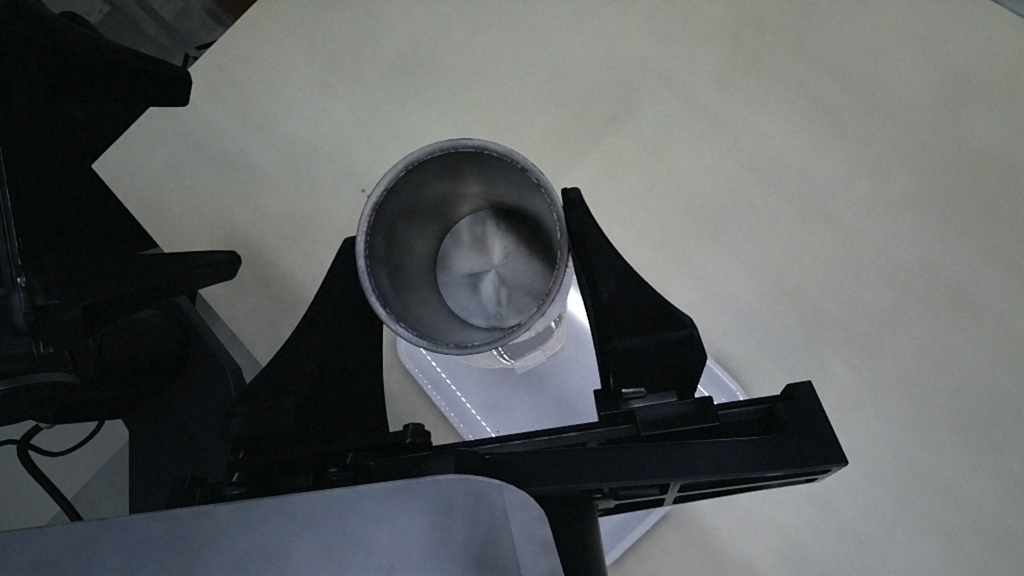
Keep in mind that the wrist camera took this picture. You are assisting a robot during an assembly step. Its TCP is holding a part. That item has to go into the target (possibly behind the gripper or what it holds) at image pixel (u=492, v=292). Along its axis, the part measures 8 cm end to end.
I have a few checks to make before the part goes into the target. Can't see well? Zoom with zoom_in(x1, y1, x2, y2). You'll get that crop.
zoom_in(390, 150, 680, 440)
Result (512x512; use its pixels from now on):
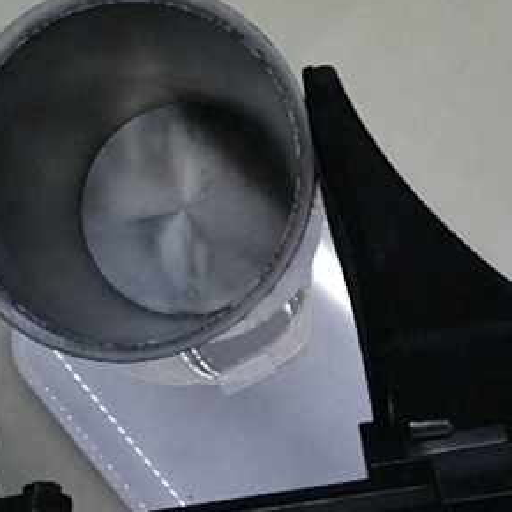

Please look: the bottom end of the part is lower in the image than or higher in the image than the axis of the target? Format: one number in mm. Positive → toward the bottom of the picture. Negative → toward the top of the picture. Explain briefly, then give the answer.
Leading end at [194, 214], target at [181, 251]
Gap along the axis ≈ 32.0 mm
Pushed straight in, it lands at [210, 236]
Its miss has a component of 13.7 px toward the top of the picture
Scale that way ≈ 3.2 px/mm
Offset = 13.7 / 3.2 = 4.3 mm
Answer: -4.3

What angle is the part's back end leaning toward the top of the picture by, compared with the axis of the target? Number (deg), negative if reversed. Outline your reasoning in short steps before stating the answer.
Leading end at [194, 214]
50 mm back along its center line: [155, 189]
If it were straight, that would be at [157, 163]
The difference has a component of 25.6 px toward the bottom of the picture
At about 4.53 px/mm, that's 25.6 / 4.53 = 5.7 mm
Its back end leans asin(5.7 / 50) = 7° that way, so its leading end points toward the top of the picture
Answer: -7

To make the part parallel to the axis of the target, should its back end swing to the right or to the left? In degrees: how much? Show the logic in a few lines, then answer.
Leading end at [194, 214]
50 mm back along its center line: [155, 189]
If it were straight, that would be at [157, 163]
The difference has a component of 2.3 px to the left
At about 4.6 px/mm, that's 2.3 / 4.6 = 0.5 mm
Its back end leans asin(0.5 / 50) = 1° that way, so its leading end points to the right
Answer: right, 1 degree

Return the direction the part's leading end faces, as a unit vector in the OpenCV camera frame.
[0.14, 0.07, 0.99]

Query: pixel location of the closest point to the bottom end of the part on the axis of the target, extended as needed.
[161, 230]
